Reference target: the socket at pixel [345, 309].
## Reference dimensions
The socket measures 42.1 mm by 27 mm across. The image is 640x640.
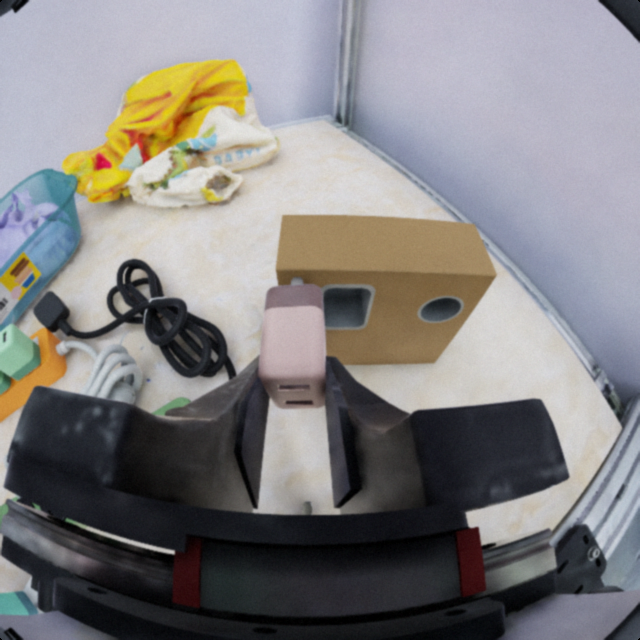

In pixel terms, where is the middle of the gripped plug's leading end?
[298, 285]
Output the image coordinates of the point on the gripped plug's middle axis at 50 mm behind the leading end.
[296, 370]
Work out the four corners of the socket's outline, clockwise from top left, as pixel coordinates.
[323, 288], [372, 288], [363, 327], [322, 327]
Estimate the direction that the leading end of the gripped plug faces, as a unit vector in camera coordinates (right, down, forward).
[-0.02, -0.82, 0.57]
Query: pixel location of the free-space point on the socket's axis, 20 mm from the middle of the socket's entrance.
[347, 338]
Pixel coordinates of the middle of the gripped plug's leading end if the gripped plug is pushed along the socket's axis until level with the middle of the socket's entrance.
[298, 282]
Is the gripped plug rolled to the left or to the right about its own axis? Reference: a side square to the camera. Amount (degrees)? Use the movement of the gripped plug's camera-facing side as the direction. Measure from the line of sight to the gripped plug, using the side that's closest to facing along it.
Left, 8°
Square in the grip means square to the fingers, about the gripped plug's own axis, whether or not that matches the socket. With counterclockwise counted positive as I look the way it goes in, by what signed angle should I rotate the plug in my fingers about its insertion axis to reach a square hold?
-5°
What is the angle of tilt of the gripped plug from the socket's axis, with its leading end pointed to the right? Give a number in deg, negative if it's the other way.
-1
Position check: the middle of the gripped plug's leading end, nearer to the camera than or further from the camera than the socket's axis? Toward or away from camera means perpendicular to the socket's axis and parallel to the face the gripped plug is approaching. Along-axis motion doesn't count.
Nearer
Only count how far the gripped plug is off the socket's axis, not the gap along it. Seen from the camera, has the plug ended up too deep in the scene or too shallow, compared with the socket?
Too shallow
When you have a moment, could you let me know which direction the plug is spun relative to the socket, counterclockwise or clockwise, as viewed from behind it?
Counterclockwise
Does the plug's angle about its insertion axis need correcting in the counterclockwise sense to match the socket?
No.
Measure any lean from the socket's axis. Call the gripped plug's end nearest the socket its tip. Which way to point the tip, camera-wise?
Toward the camera.
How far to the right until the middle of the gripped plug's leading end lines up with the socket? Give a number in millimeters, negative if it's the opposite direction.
26.6
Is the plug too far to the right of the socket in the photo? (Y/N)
N
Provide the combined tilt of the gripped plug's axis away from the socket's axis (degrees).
3°
